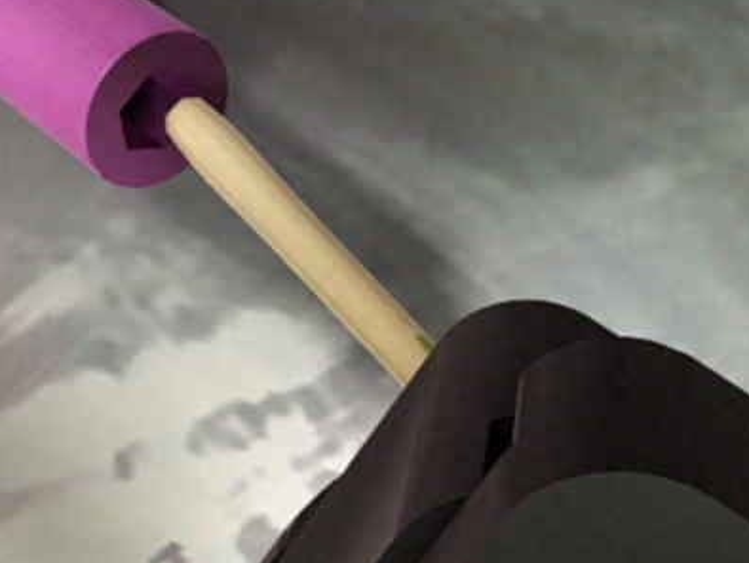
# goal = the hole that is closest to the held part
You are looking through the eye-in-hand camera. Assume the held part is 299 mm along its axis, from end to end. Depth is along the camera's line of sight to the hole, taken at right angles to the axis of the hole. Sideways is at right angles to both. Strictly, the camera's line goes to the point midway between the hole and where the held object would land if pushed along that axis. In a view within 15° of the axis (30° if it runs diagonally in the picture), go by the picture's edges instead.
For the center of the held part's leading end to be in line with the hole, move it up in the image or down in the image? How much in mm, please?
1.6 mm down

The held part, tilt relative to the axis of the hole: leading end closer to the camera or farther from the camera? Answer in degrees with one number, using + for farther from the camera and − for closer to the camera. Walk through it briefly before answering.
If it were straight, the held part would be seen about 44° from end-on
It's seen about 55° from end-on
Its tail end leans 55 - 44 = 11° farther from the camera, so its leading end points closer to the camera
Answer: -11

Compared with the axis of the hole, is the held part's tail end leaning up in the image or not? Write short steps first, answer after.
Leading end at x=177, y=108
30 mm back along its center line: x=321, y=261
If it were straight, that would be at x=327, y=213
The difference has a component of 42.3 px down in the image
At about 8.62 px/mm, that's 42.3 / 8.62 = 4.9 mm
Its tail end leans asin(4.9 / 30) = 9° that way, so its leading end points up in the image
Answer: No

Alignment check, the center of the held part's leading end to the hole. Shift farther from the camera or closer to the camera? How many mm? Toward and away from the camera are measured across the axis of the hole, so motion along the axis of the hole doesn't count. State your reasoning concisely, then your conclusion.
Leading end at x=177, y=108, hole at x=158, y=110
Gap along the axis ≈ 1.5 mm
Pushed straight in, it lands at x=170, y=103
Its miss has a component of 5.6 px farther from the camera
Scale that way ≈ 5.74 px/mm
Offset = 5.6 / 5.74 = 1.0 mm
Answer: 1.0 mm closer
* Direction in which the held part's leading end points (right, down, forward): [-0.62, -0.61, 0.50]
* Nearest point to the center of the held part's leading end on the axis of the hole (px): x=165, y=115
